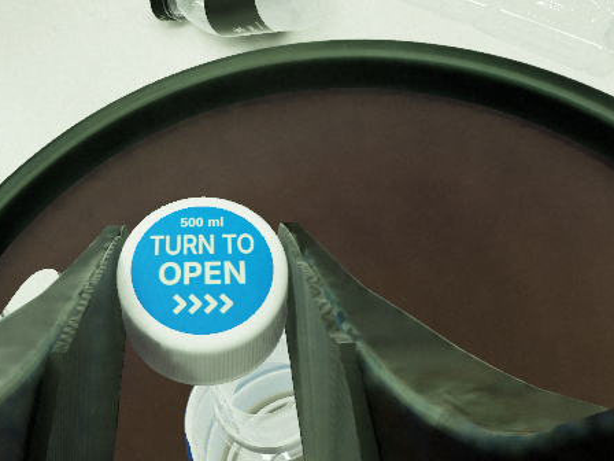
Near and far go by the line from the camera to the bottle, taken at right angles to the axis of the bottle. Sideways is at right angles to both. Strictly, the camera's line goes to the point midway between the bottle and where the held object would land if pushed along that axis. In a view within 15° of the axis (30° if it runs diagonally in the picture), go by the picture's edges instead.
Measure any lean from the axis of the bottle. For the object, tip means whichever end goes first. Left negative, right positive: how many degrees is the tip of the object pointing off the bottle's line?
-10°
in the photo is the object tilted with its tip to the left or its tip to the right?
left
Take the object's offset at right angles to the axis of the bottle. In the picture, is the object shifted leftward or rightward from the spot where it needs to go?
It's shifted leftward.
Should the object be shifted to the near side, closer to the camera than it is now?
No
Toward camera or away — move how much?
4 mm away from the camera.
